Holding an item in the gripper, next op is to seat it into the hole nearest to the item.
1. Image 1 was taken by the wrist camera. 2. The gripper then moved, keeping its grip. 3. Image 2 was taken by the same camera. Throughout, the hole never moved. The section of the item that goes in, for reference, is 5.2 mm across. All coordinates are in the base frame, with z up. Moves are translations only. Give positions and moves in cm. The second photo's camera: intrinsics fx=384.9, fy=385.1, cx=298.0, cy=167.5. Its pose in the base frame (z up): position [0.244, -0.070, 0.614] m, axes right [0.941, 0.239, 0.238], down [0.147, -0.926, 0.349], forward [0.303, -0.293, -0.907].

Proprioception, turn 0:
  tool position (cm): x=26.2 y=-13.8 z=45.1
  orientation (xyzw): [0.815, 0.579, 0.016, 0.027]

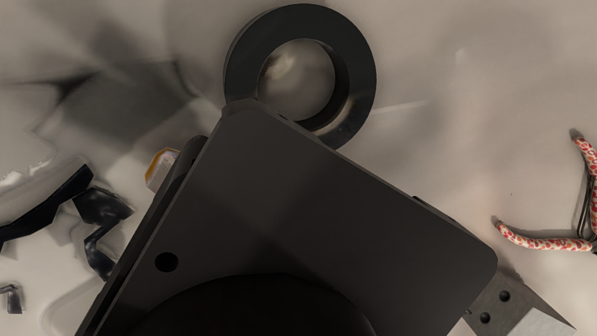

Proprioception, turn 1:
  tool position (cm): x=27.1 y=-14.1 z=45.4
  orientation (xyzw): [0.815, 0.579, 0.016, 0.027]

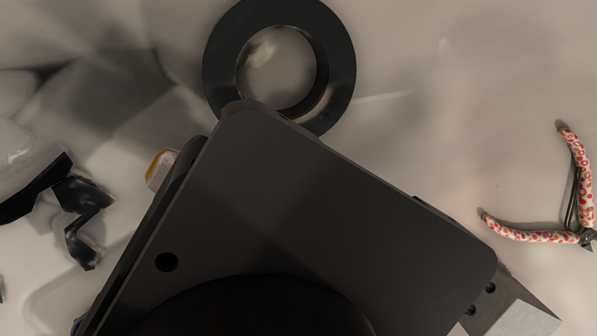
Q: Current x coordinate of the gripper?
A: 27.1 cm

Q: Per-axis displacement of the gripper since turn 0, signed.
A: x=0.9 y=-0.3 z=0.3
